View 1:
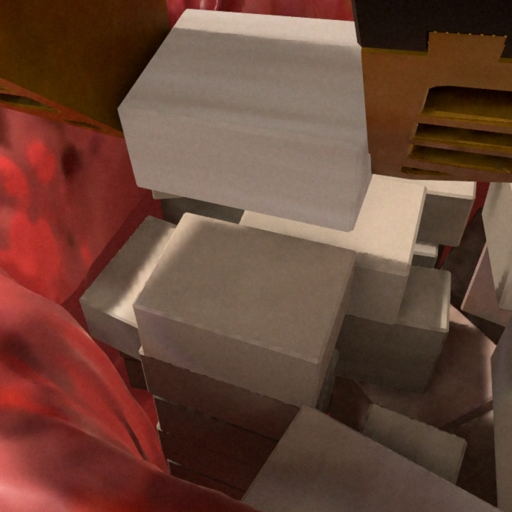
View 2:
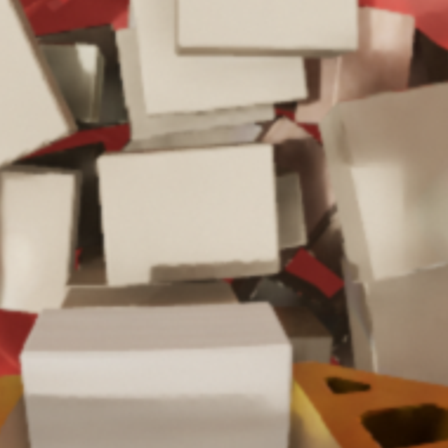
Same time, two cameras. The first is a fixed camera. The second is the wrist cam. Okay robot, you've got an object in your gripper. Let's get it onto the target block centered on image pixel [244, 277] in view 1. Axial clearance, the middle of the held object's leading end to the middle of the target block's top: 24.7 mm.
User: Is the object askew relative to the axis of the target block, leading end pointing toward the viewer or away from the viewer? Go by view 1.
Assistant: away
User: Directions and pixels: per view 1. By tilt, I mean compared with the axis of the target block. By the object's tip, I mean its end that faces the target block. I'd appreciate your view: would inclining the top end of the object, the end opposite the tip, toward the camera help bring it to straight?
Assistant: No
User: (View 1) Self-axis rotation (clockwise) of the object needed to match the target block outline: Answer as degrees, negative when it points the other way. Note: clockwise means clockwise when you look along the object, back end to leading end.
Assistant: -1
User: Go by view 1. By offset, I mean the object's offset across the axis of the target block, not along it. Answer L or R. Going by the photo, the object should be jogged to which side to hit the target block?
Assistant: L
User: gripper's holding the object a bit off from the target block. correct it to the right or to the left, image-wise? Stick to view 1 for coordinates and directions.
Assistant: to the left
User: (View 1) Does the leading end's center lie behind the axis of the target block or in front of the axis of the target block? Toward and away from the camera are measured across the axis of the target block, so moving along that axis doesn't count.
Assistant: behind
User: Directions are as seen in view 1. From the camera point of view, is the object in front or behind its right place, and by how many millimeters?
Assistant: Behind, 6.8 mm
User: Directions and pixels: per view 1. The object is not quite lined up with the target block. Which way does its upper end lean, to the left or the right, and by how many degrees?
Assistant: To the left, 2°
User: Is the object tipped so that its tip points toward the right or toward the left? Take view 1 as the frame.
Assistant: Its tip points toward the right.
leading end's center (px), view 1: [263, 152]
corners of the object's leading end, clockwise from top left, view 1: [195, 89], [394, 115], [351, 235], [135, 188]
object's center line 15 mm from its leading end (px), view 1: [260, 80]
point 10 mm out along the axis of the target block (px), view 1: [243, 241]
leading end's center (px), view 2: [157, 383]
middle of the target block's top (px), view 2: [152, 370]
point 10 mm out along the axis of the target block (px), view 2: [152, 390]
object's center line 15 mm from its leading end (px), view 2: [159, 431]
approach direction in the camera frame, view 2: [-0.03, -0.03, 1.00]
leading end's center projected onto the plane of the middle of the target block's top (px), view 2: [155, 335]
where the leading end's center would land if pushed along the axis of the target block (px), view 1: [261, 250]
